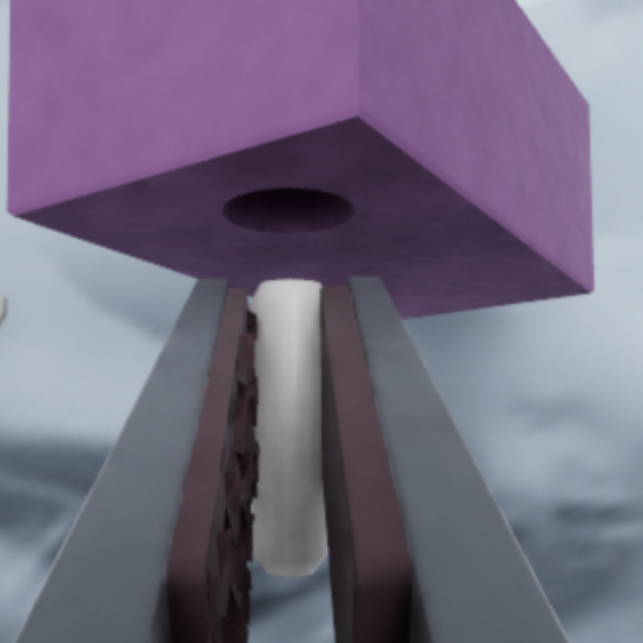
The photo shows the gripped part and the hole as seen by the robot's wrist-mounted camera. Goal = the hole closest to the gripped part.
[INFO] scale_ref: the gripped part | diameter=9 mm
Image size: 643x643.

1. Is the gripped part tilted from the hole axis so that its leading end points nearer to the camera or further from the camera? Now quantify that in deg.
nearer, 7°

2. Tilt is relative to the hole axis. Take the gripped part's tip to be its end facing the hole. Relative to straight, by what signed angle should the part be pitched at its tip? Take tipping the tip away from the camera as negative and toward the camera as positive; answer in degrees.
-7°
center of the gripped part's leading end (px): (290, 279)
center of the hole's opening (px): (288, 212)
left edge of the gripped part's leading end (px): (255, 279)
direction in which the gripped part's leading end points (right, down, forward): [0.00, -1.00, -0.05]
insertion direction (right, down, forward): [-0.01, -1.00, 0.06]
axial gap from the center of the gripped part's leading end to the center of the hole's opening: 7.6 mm
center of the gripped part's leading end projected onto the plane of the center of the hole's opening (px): (290, 212)
